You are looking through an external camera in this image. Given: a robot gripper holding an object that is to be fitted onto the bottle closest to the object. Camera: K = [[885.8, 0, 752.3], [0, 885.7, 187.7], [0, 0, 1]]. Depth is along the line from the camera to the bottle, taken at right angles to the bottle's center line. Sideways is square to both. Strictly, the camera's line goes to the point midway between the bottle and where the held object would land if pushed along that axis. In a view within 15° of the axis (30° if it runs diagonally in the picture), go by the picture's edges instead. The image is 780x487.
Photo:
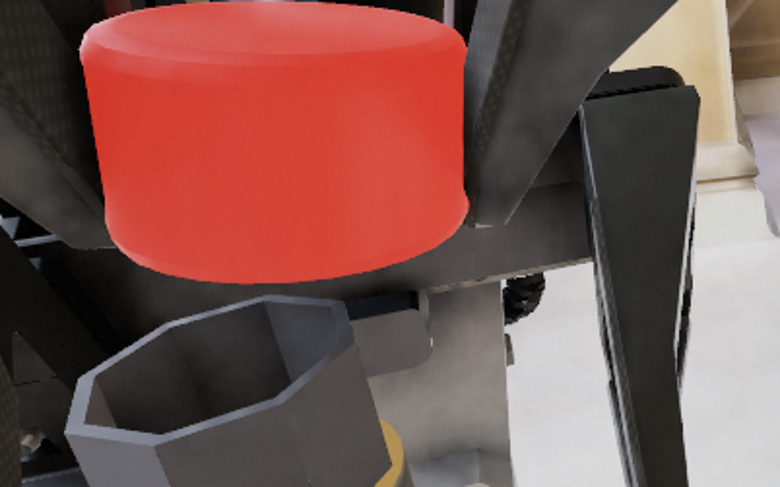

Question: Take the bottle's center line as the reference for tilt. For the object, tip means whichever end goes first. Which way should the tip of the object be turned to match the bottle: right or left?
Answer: Right
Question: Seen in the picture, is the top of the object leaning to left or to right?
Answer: right
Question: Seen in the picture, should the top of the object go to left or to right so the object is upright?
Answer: left
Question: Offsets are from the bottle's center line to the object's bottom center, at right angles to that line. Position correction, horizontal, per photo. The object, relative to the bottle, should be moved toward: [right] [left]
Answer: Left
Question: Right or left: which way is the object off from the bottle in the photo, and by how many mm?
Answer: Right, 11 mm
